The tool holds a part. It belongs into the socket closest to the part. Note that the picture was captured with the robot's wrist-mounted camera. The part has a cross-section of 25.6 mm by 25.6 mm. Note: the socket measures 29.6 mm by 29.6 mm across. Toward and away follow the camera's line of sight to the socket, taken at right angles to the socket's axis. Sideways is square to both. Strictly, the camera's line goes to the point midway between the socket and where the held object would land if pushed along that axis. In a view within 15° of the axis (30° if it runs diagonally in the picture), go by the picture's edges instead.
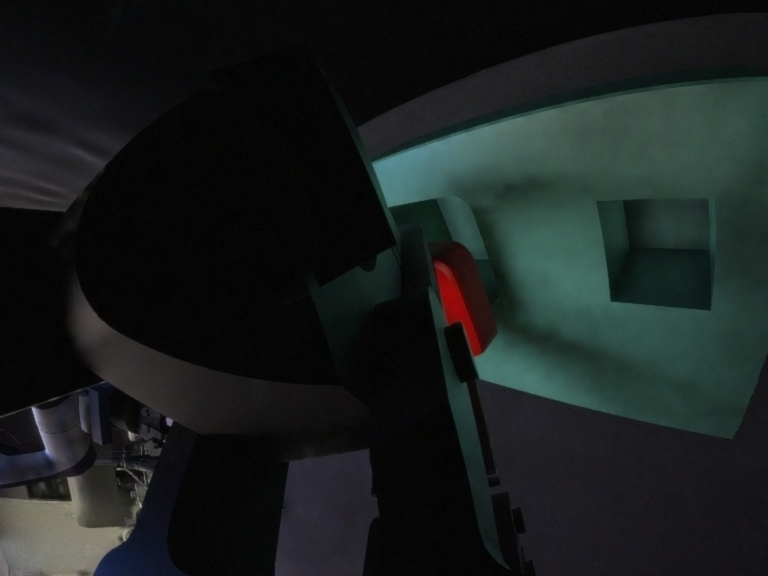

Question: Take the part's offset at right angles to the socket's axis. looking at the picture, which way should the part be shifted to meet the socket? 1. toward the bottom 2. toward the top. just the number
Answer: 2
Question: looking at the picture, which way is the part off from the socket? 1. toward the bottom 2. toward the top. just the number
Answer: 1
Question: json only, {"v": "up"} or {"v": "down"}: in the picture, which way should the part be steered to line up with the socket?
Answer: {"v": "up"}
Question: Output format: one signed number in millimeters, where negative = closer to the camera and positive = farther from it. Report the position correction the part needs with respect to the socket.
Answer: 2.8
